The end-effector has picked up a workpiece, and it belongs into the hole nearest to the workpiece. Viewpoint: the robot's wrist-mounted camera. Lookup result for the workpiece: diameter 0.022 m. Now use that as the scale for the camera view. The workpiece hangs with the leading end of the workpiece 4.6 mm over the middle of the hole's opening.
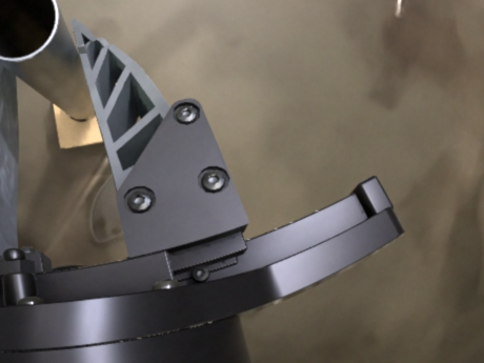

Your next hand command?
It's lined up and straight, so slide it straight in.
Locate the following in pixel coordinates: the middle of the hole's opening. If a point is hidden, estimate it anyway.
(81, 102)
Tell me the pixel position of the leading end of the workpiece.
(80, 102)
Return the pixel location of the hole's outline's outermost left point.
(62, 102)
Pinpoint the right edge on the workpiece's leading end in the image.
(97, 102)
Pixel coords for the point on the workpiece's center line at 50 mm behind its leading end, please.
(70, 89)
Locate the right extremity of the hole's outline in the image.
(101, 102)
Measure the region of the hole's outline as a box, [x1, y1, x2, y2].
[62, 84, 101, 121]
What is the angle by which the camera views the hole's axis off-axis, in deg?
9°
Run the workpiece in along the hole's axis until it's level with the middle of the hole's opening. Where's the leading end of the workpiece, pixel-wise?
(81, 102)
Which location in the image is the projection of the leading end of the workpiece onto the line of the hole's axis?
(80, 102)
